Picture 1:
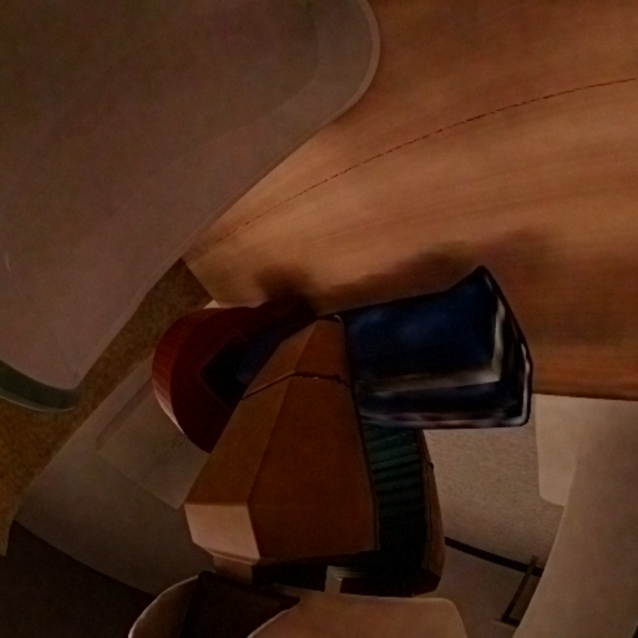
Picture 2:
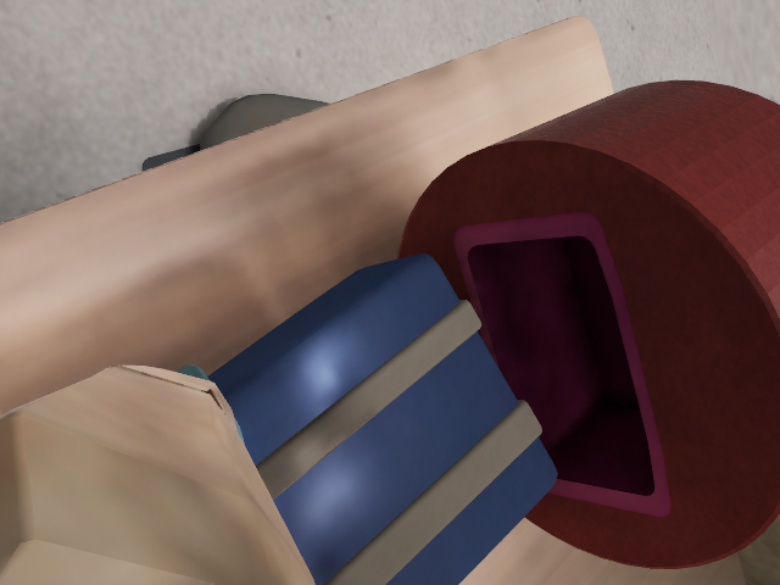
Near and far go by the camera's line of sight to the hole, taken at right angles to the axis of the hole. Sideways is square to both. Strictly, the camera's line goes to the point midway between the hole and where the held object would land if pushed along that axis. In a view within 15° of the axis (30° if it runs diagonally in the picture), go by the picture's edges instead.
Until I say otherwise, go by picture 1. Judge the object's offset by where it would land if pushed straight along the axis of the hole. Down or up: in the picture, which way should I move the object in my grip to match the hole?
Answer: down
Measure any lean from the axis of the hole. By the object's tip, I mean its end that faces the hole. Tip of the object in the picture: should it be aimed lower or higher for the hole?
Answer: higher
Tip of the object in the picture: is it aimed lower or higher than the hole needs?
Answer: lower
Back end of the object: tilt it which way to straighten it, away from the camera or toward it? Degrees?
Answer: Away from the camera, 6.3°
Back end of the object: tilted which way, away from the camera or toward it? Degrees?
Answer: Toward the camera, 6.3°
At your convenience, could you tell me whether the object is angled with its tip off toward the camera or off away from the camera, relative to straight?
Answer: Away
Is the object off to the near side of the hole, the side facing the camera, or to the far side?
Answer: far
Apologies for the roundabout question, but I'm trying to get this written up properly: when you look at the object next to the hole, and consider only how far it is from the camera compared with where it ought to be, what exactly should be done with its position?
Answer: Move it closer to the camera
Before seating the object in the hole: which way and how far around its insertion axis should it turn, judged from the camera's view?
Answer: clockwise 8.6°
